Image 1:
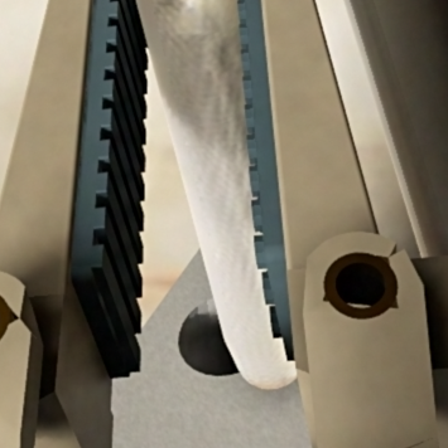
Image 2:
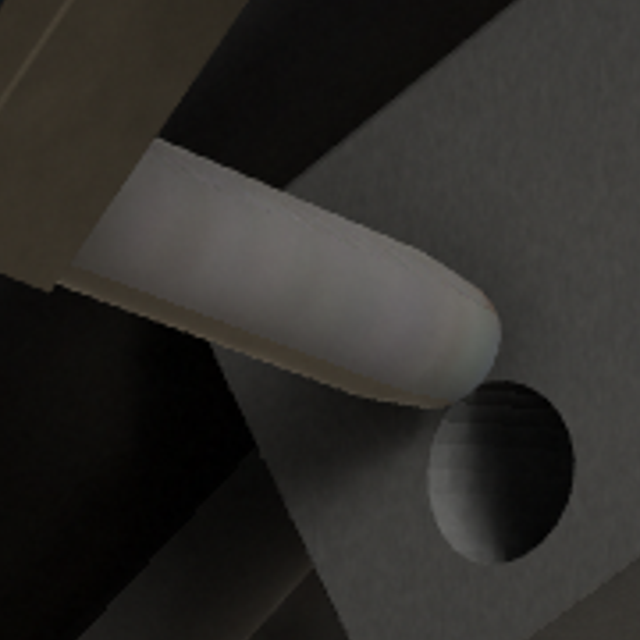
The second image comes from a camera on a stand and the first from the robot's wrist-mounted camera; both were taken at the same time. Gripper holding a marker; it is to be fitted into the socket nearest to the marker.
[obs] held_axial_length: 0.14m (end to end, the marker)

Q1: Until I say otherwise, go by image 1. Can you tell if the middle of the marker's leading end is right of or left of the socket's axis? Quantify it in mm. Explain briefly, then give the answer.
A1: Leading end at [270, 357], socket at [222, 334]
Gap along the axis ≈ 3.8 mm
Pushed straight in, it lands at [273, 372]
Its miss has a component of 43.4 px right
Scale that way ≈ 5.35 px/mm
Offset = 43.4 / 5.35 = 8.1 mm
So: Right, 8.1 mm
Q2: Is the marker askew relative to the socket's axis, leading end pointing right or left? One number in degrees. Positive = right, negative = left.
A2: 2
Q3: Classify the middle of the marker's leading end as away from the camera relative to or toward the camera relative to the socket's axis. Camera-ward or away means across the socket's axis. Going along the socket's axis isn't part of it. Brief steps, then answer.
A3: Image 1: leading end at [270, 357], socket at [222, 334]
Image 2: leading end at [449, 347], socket at [500, 474]
Let g be the gap along the axis, d the offset away from image 1's camera, and s the offset to the right in image 1
s ≈ 8.1 mm
In image 1 it looks -5.1 mm out along the axis: 0.67 g + 0.74 d - 0.02 s = -5.1
In image 2 it looks -12.2 mm across the axis (down is positive): 0.94 d - 0.33 s = -12.2
Solving: g = 3.8 mm, d = -10.1 mm
So: Toward
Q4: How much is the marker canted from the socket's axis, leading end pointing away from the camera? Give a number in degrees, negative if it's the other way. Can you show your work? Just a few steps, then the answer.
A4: If it were straight, the marker would be seen about 41° from end-on
It's seen about 31° from end-on
Its tail end leans 41 - 31 = 10° toward the camera, so its leading end points away from the camera
So: 10
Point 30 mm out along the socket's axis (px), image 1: [200, 214]
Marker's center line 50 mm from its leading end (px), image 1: [230, 177]
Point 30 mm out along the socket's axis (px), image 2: [315, 463]
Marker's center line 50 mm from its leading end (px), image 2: [174, 243]
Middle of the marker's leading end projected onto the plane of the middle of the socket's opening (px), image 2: [472, 349]
